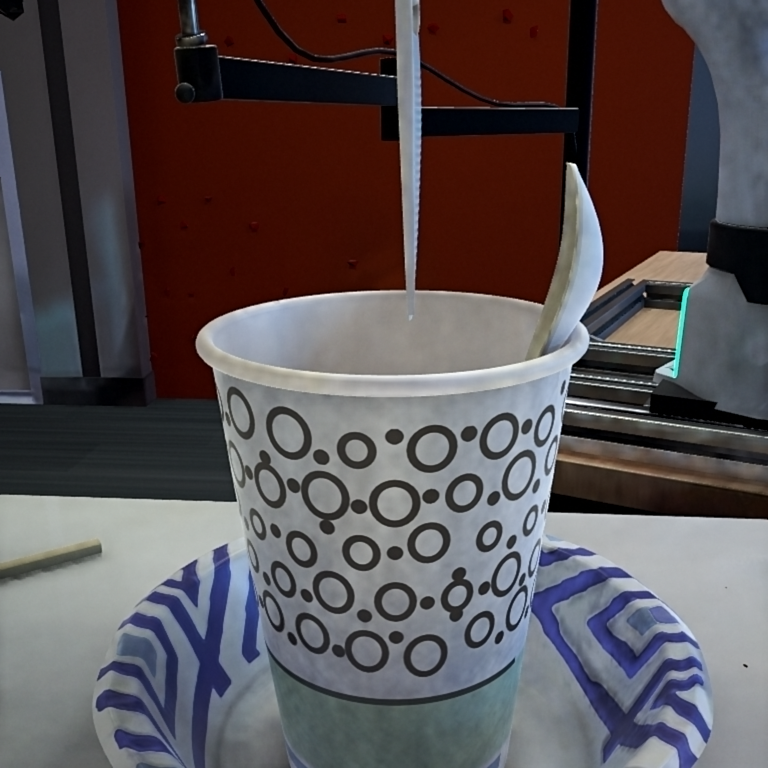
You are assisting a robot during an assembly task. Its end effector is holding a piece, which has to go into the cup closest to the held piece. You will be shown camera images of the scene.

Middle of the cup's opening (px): [390, 325]
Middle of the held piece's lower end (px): [410, 319]
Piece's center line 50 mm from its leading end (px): [405, 90]
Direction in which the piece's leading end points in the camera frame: [0.03, 0.96, 0.27]
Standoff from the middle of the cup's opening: 1.5 mm
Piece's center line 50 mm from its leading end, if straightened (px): [409, 89]

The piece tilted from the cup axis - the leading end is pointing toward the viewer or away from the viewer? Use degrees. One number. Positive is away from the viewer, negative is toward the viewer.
-1

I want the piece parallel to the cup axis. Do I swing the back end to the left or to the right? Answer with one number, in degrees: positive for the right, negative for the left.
1

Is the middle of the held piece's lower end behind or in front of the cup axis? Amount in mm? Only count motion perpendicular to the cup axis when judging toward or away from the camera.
In front, 0.2 mm
